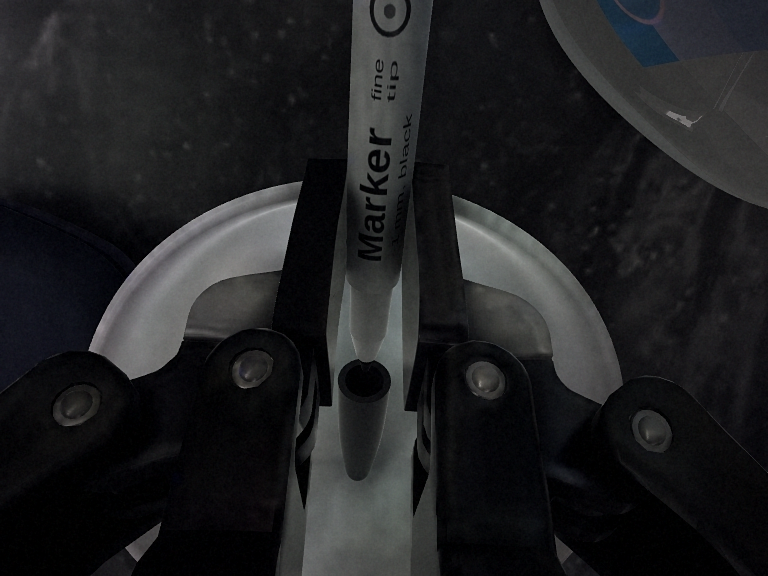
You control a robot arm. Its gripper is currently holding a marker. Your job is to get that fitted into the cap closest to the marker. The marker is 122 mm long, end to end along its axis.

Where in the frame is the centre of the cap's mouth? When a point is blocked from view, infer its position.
x=364, y=380

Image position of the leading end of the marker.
x=365, y=370

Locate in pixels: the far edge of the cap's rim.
x=365, y=364

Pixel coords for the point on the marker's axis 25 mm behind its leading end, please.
x=370, y=305

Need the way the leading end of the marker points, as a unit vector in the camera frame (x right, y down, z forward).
[-0.07, 0.66, 0.75]

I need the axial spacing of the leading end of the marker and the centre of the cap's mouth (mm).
1

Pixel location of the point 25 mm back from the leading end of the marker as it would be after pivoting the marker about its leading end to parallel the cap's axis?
x=370, y=302

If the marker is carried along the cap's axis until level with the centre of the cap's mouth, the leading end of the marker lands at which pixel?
x=365, y=372

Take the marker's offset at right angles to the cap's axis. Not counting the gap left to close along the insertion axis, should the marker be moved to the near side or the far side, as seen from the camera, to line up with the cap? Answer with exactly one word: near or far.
near

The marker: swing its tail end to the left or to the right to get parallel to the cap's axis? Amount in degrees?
0.0°

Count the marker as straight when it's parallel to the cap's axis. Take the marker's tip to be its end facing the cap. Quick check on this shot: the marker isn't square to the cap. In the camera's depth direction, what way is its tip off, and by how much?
Away from the camera, 2.2°

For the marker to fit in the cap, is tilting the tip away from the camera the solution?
No
